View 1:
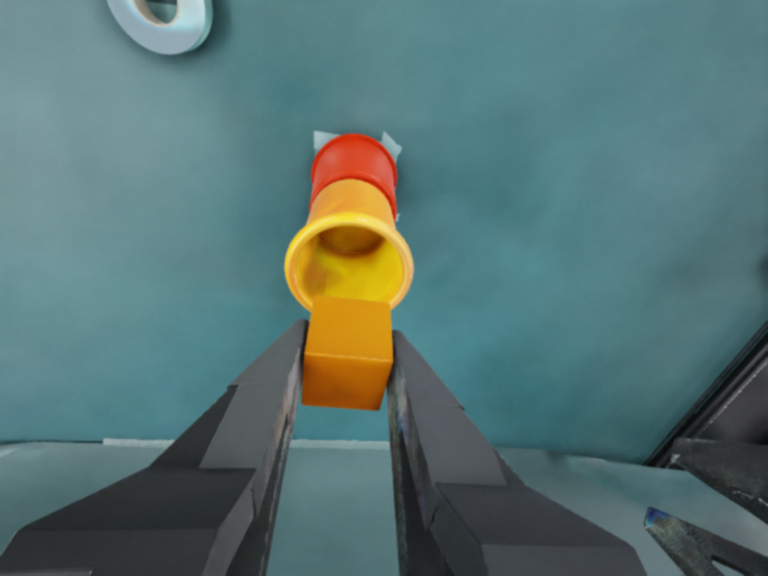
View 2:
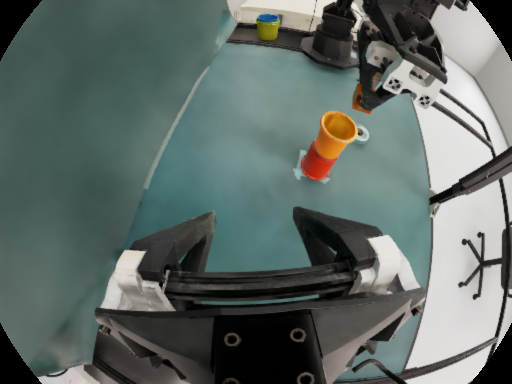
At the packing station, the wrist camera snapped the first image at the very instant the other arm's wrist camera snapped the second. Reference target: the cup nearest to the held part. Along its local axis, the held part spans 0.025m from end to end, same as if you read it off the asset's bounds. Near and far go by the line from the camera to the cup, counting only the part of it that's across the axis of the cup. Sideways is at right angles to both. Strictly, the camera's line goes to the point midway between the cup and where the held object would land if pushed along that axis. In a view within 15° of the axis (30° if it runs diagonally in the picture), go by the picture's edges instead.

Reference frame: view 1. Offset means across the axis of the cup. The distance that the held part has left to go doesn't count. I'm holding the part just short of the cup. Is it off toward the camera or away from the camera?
It's off toward the camera.

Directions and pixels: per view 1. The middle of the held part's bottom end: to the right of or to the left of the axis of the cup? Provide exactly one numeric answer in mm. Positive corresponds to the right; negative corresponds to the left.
0.5

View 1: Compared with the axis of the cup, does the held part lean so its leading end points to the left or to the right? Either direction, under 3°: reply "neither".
neither

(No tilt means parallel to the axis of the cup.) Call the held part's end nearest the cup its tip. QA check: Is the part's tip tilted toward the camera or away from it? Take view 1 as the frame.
The tip is tilted 5° toward the camera.
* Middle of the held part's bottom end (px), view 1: [348, 324]
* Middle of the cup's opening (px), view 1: [349, 275]
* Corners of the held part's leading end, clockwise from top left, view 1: [314, 293], [390, 302], [378, 352], [310, 345]
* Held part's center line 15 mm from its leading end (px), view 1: [346, 359]
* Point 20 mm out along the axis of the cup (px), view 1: [348, 302]
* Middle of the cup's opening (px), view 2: [339, 125]
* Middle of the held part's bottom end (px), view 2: [361, 105]
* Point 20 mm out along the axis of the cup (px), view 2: [344, 116]
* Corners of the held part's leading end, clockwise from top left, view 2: [352, 96], [369, 102], [370, 114], [352, 108]
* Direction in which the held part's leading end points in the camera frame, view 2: [0.08, 0.36, 0.93]
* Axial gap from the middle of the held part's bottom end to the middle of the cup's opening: 49.5 mm
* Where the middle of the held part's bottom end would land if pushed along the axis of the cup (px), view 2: [347, 127]
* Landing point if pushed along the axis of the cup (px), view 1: [351, 252]
